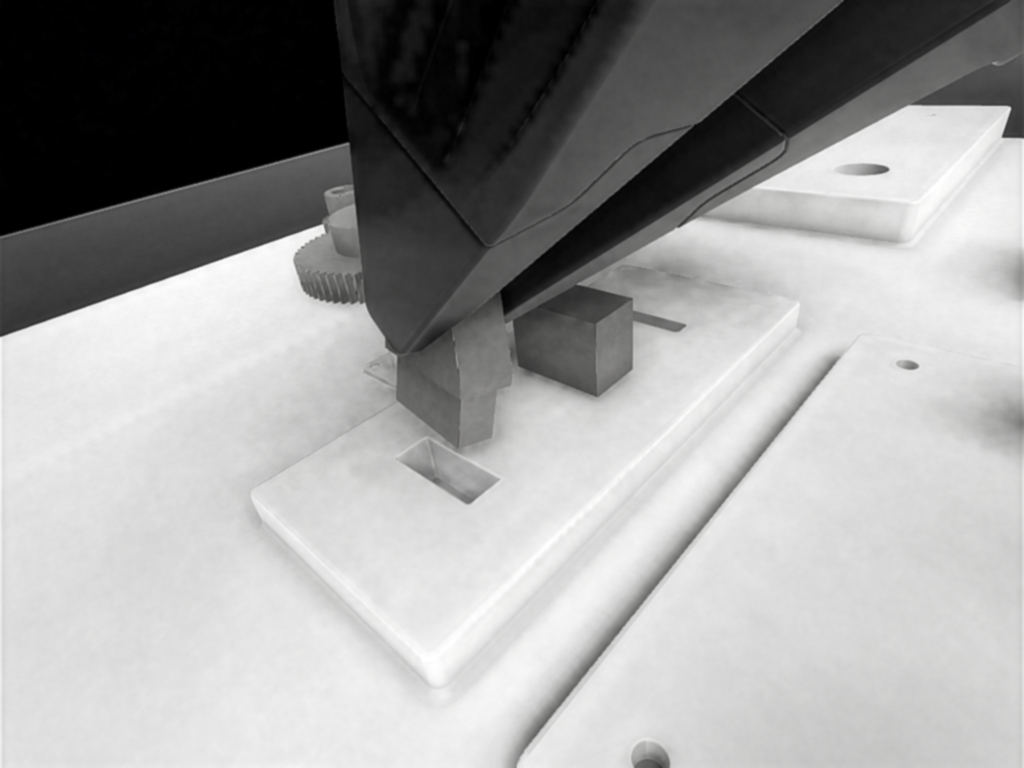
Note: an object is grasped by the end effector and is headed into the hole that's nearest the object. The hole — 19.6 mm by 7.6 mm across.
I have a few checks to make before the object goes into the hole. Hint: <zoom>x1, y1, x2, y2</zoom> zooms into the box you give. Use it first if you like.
<zoom>340, 270, 580, 510</zoom>
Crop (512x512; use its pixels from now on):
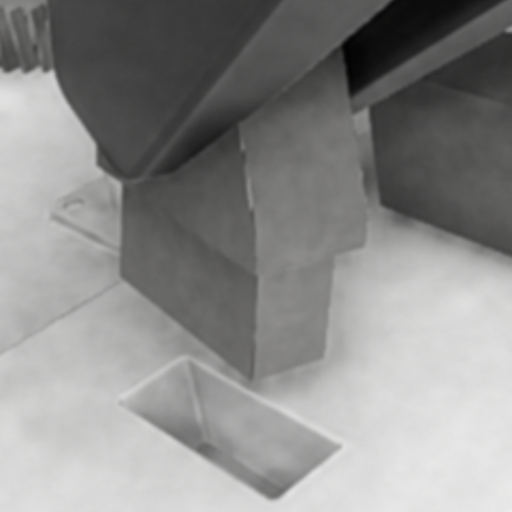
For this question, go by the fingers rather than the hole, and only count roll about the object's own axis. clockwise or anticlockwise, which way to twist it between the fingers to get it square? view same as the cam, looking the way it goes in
anticlockwise
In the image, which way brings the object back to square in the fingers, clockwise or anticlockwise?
anticlockwise
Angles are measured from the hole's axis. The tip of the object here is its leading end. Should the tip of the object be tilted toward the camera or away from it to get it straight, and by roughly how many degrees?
Away from the camera, 5°
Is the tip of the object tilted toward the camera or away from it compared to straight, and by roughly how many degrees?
Toward the camera, 5°
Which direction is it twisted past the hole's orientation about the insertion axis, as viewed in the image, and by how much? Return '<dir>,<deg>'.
clockwise,7
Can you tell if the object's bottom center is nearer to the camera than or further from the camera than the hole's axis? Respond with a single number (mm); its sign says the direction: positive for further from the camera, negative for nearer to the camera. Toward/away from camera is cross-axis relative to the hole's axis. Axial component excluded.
1
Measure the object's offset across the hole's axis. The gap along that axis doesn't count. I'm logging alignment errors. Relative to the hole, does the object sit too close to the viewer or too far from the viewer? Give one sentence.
It sits too far from the viewer.
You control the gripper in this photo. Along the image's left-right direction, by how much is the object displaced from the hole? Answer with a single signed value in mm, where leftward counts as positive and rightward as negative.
-1 mm
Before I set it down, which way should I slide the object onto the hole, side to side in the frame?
Left
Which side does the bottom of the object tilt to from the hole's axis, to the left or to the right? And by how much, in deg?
14 degrees left
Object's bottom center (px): [217, 315]
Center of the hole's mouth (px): [225, 421]
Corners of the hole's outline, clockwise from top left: [115, 400], [184, 353], [343, 444], [273, 501]
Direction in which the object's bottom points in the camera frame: [-0.11, 0.90, 0.42]
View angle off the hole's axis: 50 degrees
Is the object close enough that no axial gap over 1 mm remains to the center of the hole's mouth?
No
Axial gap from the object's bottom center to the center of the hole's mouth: 10 mm
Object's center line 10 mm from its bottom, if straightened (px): [193, 206]
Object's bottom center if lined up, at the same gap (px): [203, 326]
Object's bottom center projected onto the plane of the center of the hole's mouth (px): [238, 409]
